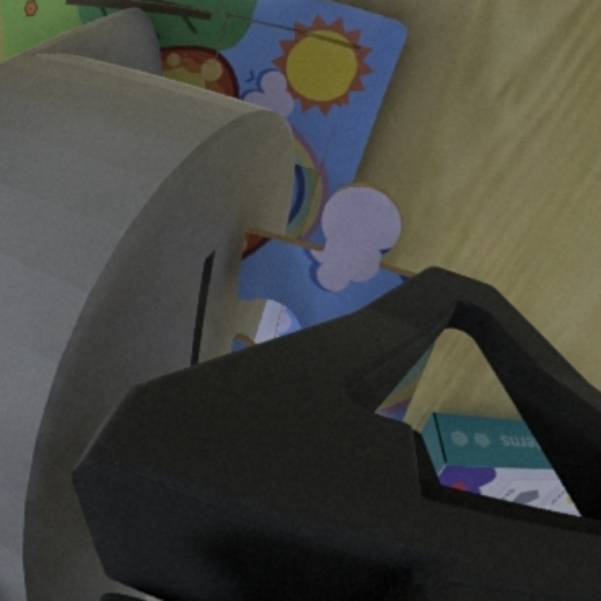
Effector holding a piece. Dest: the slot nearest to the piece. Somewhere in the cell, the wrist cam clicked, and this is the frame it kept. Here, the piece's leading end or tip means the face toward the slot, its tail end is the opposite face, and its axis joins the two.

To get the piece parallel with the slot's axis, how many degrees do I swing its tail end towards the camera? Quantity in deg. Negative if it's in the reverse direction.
-1
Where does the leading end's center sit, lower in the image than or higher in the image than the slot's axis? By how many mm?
higher, 20.1 mm
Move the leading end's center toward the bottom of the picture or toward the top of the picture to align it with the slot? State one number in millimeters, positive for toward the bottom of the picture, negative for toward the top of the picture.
20.1
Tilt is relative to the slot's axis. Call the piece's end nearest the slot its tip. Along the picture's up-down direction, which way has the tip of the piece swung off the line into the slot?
Downward
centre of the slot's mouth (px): (190, 397)
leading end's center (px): (236, 316)
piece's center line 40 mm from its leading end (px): (414, 365)
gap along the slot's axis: 3.4 mm
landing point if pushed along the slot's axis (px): (221, 310)
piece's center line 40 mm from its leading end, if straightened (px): (408, 382)
